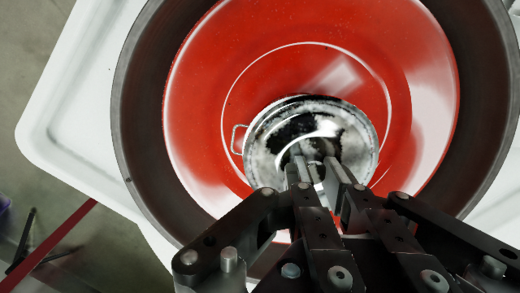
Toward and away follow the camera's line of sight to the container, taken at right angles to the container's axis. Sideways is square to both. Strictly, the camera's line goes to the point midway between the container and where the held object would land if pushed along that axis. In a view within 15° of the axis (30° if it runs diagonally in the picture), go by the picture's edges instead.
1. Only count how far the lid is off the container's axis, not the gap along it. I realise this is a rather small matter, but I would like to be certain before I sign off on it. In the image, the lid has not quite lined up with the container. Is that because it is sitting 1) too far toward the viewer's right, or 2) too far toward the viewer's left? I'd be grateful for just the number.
1
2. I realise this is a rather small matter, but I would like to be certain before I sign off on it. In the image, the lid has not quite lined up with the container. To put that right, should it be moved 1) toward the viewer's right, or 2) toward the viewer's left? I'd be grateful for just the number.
2
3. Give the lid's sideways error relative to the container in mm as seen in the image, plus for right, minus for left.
+4.7 mm
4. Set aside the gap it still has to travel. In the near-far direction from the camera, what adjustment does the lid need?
Move it farther from the camera.
